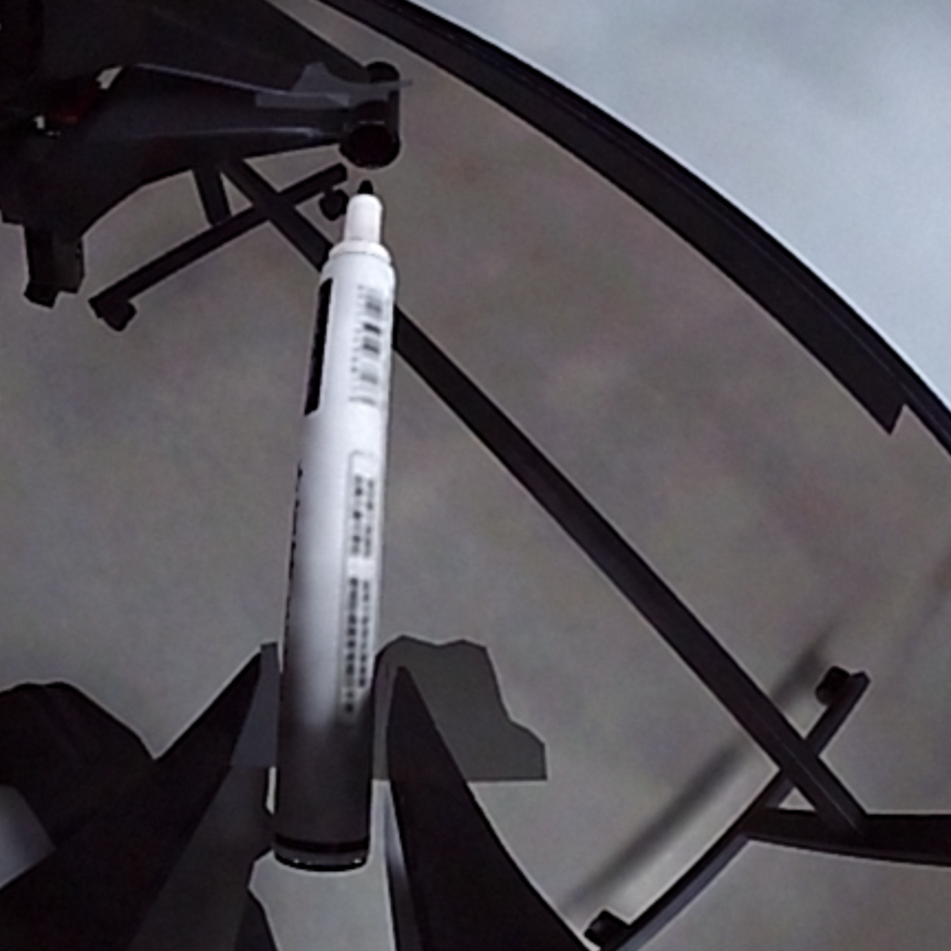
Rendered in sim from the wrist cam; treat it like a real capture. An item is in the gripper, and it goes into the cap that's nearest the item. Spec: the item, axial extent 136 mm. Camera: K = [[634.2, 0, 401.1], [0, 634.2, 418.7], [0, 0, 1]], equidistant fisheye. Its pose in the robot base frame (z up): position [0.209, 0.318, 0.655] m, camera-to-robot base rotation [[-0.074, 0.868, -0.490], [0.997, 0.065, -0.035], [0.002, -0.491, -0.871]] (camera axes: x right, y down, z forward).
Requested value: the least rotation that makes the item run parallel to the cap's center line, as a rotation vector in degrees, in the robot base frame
[0, -10, 0]
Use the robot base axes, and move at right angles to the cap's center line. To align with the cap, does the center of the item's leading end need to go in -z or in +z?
+z
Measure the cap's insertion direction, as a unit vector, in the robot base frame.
[-1.00, -0.04, -0.06]
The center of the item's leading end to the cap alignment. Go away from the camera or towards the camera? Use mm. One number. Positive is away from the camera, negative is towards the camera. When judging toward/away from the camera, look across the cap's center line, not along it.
-3
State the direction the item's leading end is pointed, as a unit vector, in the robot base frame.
[-0.99, -0.04, 0.11]
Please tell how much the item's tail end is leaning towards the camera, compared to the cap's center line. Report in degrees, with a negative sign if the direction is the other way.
-9.7
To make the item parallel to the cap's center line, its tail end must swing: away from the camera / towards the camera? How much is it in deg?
9.7 degrees towards
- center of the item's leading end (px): [366, 181]
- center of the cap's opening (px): [370, 145]
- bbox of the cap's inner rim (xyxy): [345, 124, 395, 165]
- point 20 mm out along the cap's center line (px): [364, 195]
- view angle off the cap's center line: 32.8 degrees
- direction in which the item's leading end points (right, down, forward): [0.04, -0.92, 0.39]
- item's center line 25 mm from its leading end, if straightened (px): [358, 253]
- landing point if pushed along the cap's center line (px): [369, 156]
